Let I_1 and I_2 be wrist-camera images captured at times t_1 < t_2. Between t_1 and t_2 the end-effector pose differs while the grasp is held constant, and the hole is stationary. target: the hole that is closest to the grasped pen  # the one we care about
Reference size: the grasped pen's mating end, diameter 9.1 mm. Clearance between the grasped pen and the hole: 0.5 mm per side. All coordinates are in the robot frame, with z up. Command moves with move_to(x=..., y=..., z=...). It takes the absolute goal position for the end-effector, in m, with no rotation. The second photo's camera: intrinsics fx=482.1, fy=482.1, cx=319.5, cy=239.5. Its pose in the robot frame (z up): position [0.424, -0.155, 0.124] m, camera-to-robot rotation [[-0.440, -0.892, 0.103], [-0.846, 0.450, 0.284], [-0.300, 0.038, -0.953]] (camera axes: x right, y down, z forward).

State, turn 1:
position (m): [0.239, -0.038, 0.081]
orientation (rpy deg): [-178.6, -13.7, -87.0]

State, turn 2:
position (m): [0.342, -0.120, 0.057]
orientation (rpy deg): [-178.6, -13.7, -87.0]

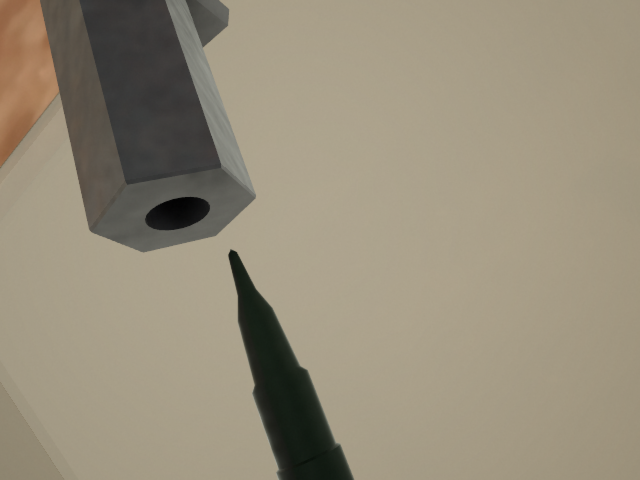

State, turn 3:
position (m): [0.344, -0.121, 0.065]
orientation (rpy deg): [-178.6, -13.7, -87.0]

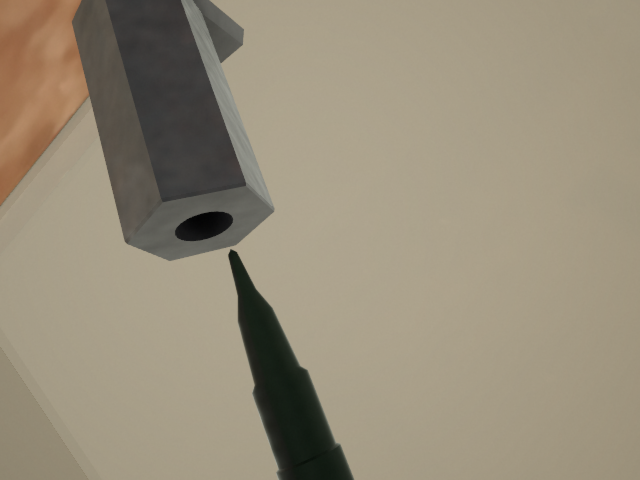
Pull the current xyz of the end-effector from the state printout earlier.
[0.344, -0.121, 0.065]
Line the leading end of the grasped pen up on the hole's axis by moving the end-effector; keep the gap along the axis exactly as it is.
move_to(x=0.344, y=-0.117, z=0.064)
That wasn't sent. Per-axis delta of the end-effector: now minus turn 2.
[0.002, -0.001, 0.008]
